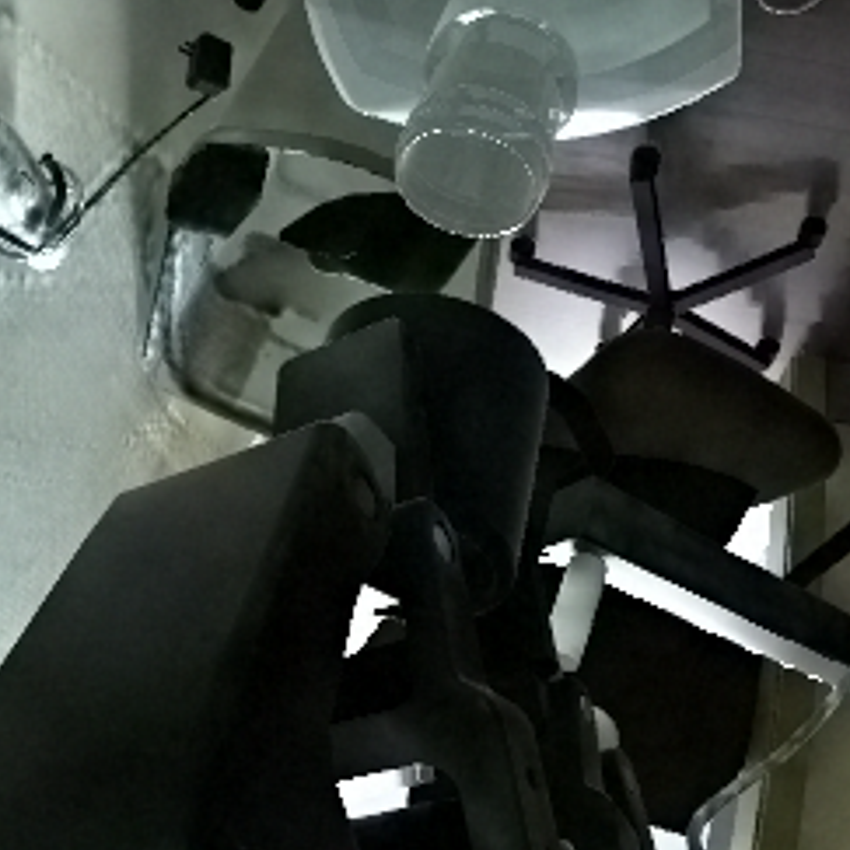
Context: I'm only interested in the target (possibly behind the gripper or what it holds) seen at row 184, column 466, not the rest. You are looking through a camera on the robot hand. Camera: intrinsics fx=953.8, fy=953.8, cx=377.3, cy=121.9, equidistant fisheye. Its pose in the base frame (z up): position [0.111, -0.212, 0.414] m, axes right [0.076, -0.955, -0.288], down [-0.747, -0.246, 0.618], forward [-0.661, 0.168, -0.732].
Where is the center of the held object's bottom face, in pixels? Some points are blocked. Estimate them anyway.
(435, 371)

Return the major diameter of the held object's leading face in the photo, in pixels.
229 px

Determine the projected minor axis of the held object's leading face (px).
145 px

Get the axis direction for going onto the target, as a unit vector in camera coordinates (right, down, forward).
[0.29, -0.62, 0.73]

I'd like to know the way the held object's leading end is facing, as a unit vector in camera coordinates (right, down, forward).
[0.23, -0.56, 0.79]

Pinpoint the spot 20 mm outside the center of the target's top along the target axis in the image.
(445, 247)

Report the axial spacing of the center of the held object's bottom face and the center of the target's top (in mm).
58 mm

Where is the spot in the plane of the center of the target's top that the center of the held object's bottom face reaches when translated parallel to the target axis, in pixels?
(499, 163)

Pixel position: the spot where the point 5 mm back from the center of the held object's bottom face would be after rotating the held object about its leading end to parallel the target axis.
(428, 393)

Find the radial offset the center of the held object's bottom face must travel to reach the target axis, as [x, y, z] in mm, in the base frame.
[-8.9, 6.4, 0.0]

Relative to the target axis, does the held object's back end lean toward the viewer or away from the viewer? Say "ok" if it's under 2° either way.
Toward

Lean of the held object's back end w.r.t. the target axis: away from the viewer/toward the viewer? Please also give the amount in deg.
Toward, 5.2°

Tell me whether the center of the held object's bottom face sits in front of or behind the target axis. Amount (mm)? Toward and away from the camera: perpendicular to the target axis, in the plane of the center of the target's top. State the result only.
In front, 9 mm

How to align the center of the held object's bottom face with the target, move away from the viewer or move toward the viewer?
Away

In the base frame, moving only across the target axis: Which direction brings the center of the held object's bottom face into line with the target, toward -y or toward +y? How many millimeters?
+y, 6 mm

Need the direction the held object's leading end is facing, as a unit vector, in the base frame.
[-0.09, 0.05, -0.99]

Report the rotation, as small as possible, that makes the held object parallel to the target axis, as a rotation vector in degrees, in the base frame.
[-3, -5, 0]
